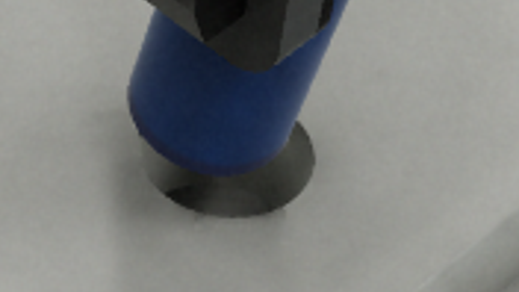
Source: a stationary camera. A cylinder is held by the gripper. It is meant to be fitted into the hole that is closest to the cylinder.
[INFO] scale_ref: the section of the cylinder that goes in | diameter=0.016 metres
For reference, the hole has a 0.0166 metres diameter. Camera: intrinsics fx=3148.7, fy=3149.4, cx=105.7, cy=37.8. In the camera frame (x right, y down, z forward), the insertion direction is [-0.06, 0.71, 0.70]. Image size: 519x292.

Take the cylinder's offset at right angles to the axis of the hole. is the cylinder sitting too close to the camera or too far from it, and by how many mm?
too close to the camera, 2.1 mm

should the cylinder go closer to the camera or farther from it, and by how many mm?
farther from the camera, 2.1 mm

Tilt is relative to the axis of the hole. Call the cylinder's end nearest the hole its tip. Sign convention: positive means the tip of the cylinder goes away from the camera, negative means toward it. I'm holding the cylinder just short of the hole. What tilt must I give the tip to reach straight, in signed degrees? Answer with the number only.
-8.4

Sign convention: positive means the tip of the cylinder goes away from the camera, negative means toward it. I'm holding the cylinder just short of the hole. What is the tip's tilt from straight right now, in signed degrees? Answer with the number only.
8.4

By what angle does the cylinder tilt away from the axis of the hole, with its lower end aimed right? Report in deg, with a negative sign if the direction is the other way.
-8.8

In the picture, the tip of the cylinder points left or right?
left

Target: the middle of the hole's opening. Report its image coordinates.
(226,151)

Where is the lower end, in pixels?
(209,107)

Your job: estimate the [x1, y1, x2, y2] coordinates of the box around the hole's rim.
[140, 89, 313, 216]

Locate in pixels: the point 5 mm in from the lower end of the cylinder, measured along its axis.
(221,77)

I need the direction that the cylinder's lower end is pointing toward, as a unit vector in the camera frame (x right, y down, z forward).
[-0.20, 0.58, 0.79]

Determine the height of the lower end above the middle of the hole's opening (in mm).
7.8 mm

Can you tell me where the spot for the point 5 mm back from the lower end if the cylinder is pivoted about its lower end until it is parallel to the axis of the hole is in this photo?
(213,70)

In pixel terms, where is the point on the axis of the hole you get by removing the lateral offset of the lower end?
(234,95)

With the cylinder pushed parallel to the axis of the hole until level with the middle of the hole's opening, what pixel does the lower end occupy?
(202,164)
